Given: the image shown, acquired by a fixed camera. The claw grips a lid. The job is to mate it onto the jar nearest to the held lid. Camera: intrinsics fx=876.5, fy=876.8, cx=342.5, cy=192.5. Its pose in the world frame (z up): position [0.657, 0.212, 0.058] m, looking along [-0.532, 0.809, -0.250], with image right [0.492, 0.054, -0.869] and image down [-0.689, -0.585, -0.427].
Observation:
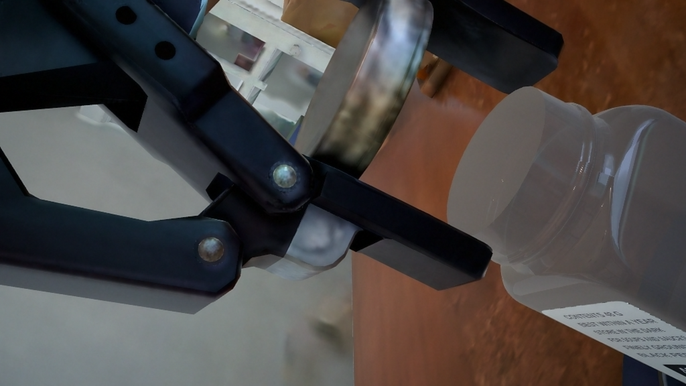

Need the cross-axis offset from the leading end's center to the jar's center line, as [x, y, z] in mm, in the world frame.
[0.0, -0.6, 0.0]
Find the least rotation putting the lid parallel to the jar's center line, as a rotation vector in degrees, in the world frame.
[2, 2, 0]
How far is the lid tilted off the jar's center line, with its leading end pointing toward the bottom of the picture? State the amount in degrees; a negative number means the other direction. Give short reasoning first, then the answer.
Leading end at x=380, y=100
10 mm back along its center line: x=338, y=78
If it were straight, that would be at x=338, y=78
The difference has a component of 1.1 px toward the bottom of the picture
At about 4.85 px/mm, that's 1.1 / 4.85 = 0.2 mm
Its tail end leans asin(0.2 / 10) = 1° that way, so its leading end points toward the top of the picture
Final answer: -1
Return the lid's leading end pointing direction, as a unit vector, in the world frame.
[0.04, -0.03, -1.00]
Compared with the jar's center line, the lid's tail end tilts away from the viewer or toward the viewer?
away
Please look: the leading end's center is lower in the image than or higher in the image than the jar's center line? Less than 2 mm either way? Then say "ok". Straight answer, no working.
ok
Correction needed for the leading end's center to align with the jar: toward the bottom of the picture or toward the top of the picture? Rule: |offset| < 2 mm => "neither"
neither
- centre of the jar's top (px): x=492, y=160
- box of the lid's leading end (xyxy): [331, 2, 435, 197]
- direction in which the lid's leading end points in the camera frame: [0.89, 0.42, 0.20]
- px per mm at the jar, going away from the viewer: 1.7
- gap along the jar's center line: 28.4 mm
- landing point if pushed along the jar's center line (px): x=492, y=159
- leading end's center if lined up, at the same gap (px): x=380, y=101
